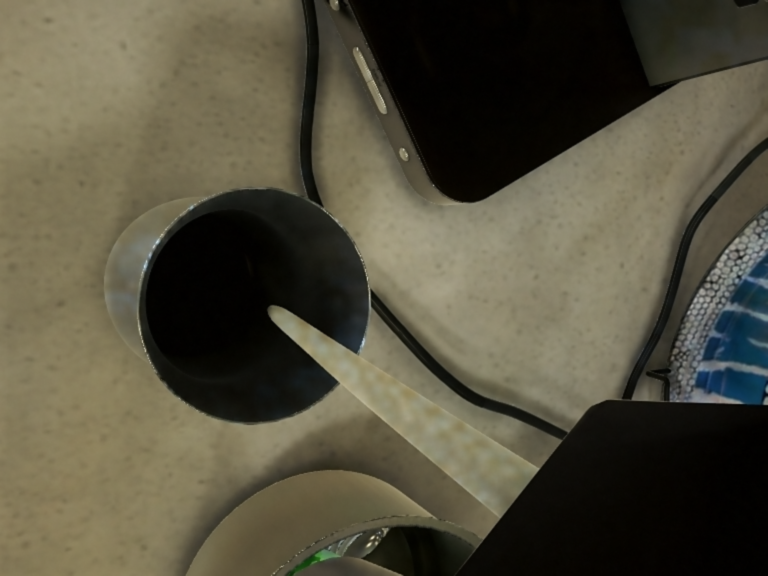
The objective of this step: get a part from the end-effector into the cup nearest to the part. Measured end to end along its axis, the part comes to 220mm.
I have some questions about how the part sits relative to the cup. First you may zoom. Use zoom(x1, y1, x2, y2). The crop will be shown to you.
zoom(60, 80, 450, 470)
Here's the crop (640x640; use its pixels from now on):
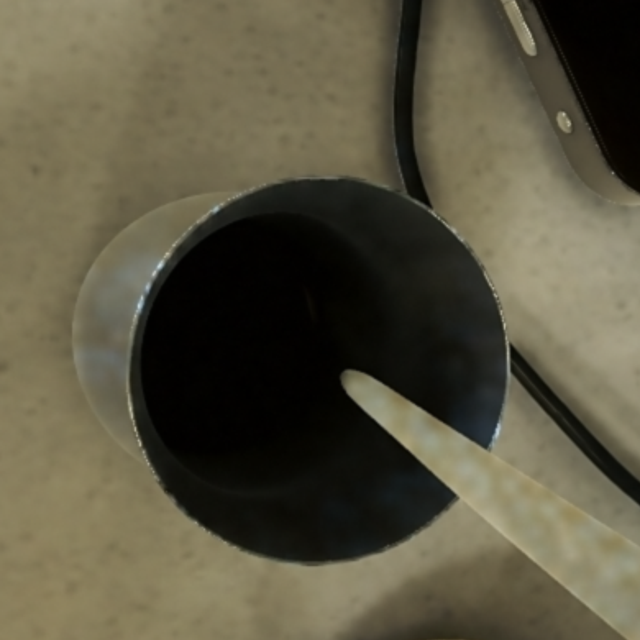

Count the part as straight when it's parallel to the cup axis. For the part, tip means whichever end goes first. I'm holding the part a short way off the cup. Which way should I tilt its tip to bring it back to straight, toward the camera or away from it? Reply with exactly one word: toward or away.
toward

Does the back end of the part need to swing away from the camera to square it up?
Yes

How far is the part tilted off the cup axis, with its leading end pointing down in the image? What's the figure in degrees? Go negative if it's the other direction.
-3

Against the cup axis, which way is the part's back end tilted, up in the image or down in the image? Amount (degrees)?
down, 3°

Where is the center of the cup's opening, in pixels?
(331, 371)

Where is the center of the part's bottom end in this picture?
(346, 376)

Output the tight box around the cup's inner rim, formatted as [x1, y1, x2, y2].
[130, 179, 507, 559]

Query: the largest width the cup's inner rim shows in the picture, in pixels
385 px

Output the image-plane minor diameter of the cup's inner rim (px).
372 px

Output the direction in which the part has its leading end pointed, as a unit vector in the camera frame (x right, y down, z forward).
[-0.30, -0.08, 0.95]

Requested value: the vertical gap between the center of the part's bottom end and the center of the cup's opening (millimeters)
12 mm

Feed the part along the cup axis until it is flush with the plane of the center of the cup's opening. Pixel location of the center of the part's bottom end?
(330, 371)
